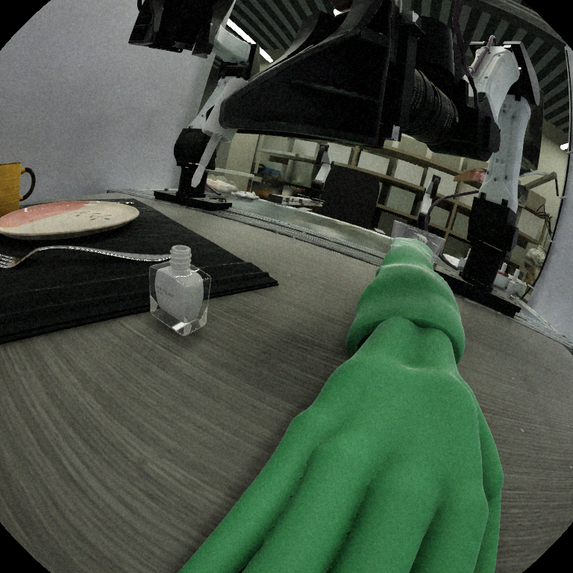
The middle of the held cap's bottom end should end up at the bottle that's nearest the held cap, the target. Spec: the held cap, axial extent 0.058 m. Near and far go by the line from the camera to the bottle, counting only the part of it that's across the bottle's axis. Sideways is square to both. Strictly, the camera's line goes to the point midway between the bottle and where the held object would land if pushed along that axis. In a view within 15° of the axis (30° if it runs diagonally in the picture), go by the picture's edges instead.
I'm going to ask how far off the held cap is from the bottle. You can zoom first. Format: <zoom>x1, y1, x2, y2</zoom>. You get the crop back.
<zoom>70, 130, 240, 300</zoom>
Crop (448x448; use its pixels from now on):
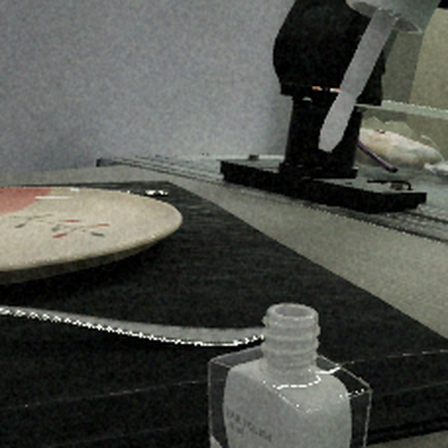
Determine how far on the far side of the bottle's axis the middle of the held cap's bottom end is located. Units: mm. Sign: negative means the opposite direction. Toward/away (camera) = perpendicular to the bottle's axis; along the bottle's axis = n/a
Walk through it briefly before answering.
Bottom at (324, 150), bottle at (292, 310)
Gap along the axis ≈ 32.1 mm
Pushed straight in, it lands at (303, 313)
Its miss has a component of 2.3 px nearer to the camera
Scale that way ≈ 1.54 px/mm
Offset = 2.3 / 1.54 = 1.5 mm
So: -1.5
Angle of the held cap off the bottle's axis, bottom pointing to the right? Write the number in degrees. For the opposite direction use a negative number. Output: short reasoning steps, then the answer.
Bottom at (324, 150)
20 mm back along its center line: (368, 51)
If it were straight, that would be at (344, 44)
The difference has a component of 25.3 px to the right
At about 5.39 px/mm, that's 25.3 / 5.39 = 4.7 mm
Its back end leans asin(4.7 / 20) = 14° that way, so its bottom points to the left
So: -14
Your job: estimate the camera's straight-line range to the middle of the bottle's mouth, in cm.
13.7 cm
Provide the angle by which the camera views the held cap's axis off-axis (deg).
88
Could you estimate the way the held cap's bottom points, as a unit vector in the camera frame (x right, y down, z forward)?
[-0.42, 0.87, 0.25]
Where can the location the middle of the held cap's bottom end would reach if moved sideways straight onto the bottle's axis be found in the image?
(313, 148)
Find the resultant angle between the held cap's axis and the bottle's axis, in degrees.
14
